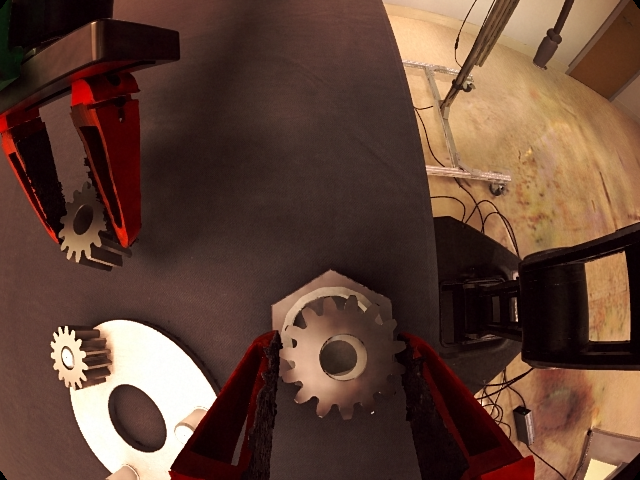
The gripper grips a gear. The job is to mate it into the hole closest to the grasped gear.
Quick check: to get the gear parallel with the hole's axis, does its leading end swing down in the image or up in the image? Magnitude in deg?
11° up

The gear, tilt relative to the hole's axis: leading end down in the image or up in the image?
Down

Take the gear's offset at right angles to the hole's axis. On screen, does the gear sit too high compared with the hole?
No

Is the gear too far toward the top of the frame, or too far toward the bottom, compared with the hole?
Too far toward the bottom
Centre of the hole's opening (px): [333, 338]
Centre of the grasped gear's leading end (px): [338, 358]
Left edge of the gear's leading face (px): [286, 357]
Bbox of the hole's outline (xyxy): [288, 294, 377, 381]
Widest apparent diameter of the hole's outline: 89 px
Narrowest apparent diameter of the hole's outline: 87 px
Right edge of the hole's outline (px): [378, 336]

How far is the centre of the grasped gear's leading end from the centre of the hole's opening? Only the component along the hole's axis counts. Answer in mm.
Hard to tell from nearly end-on: roughly 13 to 27 mm. A side view would settle it.
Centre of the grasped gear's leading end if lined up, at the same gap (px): [337, 343]
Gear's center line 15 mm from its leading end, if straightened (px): [342, 365]
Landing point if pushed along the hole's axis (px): [334, 351]
